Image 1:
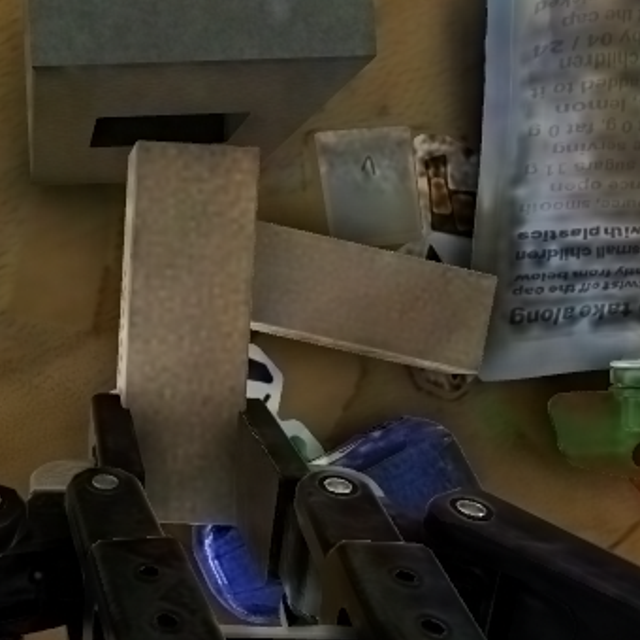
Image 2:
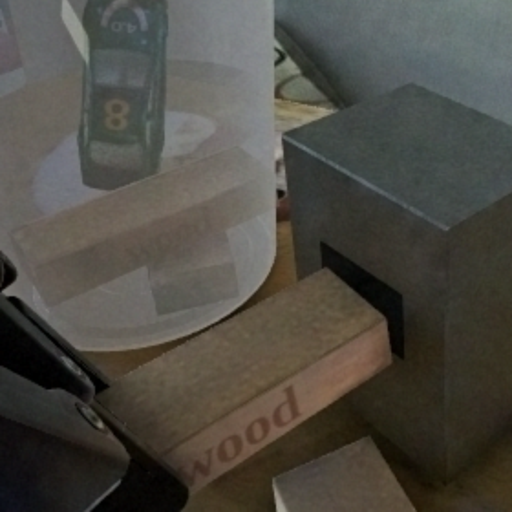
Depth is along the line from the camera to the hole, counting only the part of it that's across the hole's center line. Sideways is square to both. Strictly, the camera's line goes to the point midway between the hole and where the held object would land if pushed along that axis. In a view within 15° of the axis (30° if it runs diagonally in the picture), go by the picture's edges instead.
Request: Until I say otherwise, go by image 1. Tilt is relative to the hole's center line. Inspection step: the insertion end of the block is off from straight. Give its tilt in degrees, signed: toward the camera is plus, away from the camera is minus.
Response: 3.4°
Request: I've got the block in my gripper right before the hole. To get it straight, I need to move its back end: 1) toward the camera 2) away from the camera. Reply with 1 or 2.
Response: 1
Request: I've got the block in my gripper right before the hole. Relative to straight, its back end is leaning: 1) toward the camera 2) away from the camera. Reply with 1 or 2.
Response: 2
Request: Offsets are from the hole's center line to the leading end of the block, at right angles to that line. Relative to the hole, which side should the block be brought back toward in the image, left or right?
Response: Left
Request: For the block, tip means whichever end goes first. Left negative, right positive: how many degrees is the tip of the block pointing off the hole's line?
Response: 6.3°
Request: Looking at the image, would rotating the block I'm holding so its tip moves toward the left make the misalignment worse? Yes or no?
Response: No
